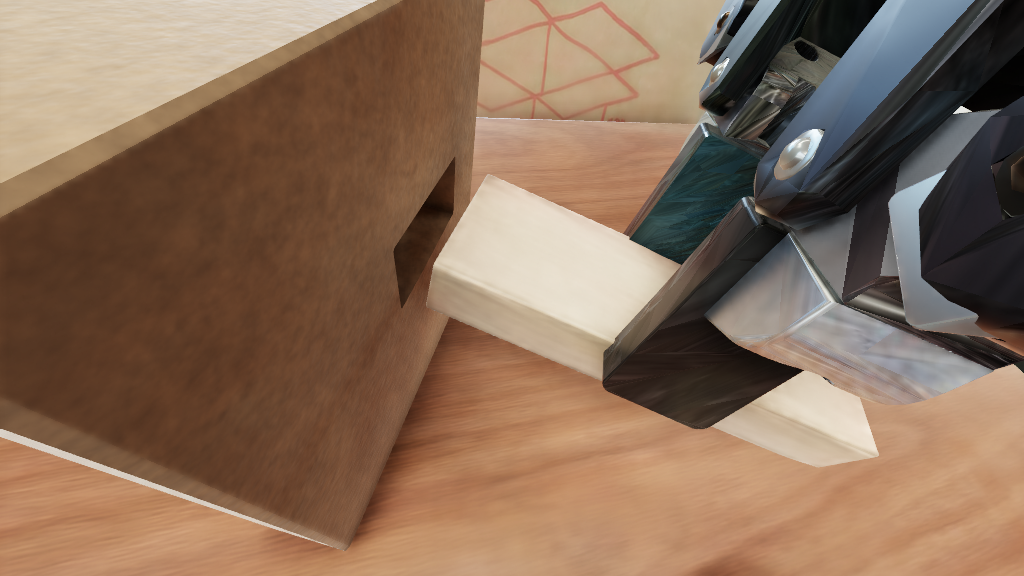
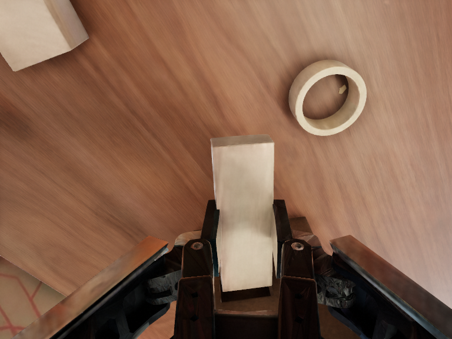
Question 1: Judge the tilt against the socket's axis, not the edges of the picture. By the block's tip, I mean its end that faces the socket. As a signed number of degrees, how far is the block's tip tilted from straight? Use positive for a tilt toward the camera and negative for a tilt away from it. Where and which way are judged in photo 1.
+5°

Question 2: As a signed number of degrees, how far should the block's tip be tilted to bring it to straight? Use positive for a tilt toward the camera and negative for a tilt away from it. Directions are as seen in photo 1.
-5°

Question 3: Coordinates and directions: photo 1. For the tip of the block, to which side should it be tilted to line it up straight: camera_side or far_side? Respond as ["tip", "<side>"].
["tip", "far_side"]

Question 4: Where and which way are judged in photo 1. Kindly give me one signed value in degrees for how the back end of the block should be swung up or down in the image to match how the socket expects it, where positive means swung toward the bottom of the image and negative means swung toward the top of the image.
-8°
